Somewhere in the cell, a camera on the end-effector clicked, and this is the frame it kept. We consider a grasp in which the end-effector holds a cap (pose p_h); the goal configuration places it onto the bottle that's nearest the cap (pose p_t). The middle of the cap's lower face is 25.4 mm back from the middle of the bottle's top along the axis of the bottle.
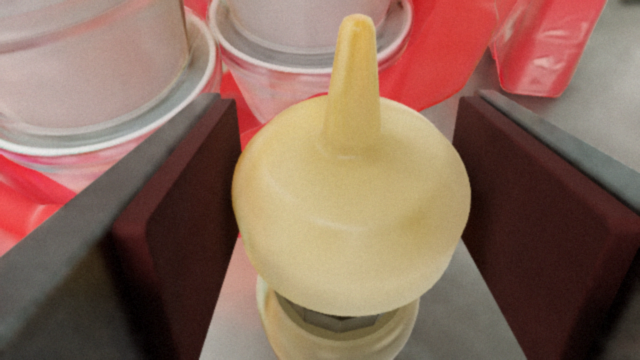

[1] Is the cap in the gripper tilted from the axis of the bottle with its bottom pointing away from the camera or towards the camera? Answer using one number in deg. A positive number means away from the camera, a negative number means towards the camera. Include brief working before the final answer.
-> Bottom at [347, 217]
30 mm back along its center line: [353, 93]
If it were straight, that would be at [360, 111]
The difference has a component of 18.7 px away from the camera
At about 4.96 px/mm, that's 18.7 / 4.96 = 3.8 mm
Its top leans asin(3.8 / 30) = 7° that way, so its bottom points towards the camera
Answer: -7
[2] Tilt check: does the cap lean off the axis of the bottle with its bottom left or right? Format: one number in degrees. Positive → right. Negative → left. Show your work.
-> Bottom at [347, 217]
30 mm back along its center line: [353, 93]
If it were straight, that would be at [360, 111]
The difference has a component of 8.7 px left
At about 7.07 px/mm, that's 8.7 / 7.07 = 1.2 mm
Its top leans asin(1.2 / 30) = 2° that way, so its bottom points right
Answer: 2
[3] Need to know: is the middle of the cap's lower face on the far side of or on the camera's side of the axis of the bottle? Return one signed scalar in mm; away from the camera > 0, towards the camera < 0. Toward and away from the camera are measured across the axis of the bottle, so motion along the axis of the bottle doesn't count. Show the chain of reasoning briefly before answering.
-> Bottom at [347, 217], bottle at [342, 248]
Gap along the axis ≈ 25.4 mm
Pushed straight on, it lands at [341, 265]
Its miss has a component of 16.1 px towards the camera
Scale that way ≈ 3.56 px/mm
Offset = 16.1 / 3.56 = 4.5 mm
Answer: -4.5
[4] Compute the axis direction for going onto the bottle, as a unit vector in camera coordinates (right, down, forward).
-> [0.00, 0.57, 0.82]
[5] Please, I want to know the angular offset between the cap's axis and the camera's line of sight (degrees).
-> 37
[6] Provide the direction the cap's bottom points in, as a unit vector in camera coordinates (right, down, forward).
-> [0.02, 0.67, 0.74]
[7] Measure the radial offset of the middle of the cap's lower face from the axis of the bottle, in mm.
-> 4.5
